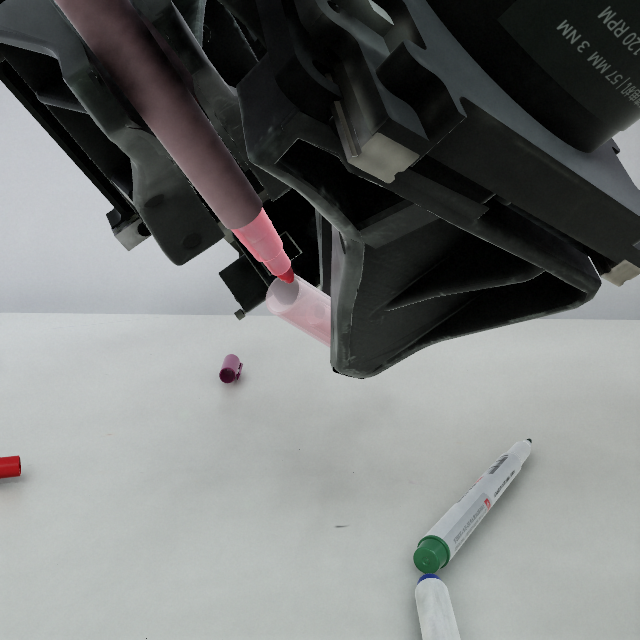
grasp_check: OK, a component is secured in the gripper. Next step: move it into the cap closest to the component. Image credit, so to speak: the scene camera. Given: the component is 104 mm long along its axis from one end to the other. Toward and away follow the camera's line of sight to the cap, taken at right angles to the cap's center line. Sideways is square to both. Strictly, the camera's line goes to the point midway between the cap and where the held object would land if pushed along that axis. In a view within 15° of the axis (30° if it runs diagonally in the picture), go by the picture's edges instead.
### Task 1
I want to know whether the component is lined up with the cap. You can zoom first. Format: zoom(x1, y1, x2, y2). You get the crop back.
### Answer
zoom(210, 190, 360, 340)
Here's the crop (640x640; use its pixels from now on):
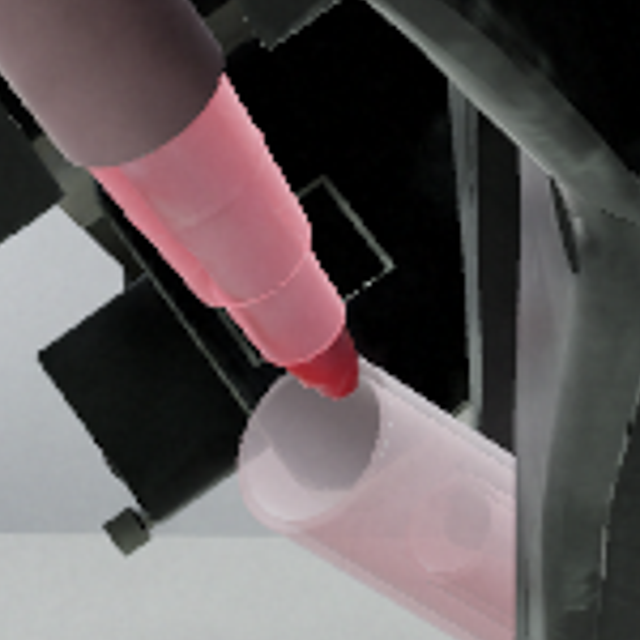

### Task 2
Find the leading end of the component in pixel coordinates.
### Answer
x=349, y=390

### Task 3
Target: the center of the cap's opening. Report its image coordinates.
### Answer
x=312, y=441

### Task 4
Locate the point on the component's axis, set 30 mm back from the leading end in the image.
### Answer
x=111, y=53

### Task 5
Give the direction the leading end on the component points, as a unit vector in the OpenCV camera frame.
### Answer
[0.44, 0.62, 0.66]

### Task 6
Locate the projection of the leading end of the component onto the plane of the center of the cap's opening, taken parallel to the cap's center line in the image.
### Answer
x=356, y=394

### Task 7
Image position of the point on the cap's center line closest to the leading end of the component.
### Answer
x=305, y=436

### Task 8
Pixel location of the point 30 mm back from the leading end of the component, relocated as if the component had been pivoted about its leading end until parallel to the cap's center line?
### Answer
x=36, y=186

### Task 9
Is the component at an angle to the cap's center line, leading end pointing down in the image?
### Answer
Yes

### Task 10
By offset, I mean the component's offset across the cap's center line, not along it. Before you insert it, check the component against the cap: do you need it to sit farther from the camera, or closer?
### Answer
Farther

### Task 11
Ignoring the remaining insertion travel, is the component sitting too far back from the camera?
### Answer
No.
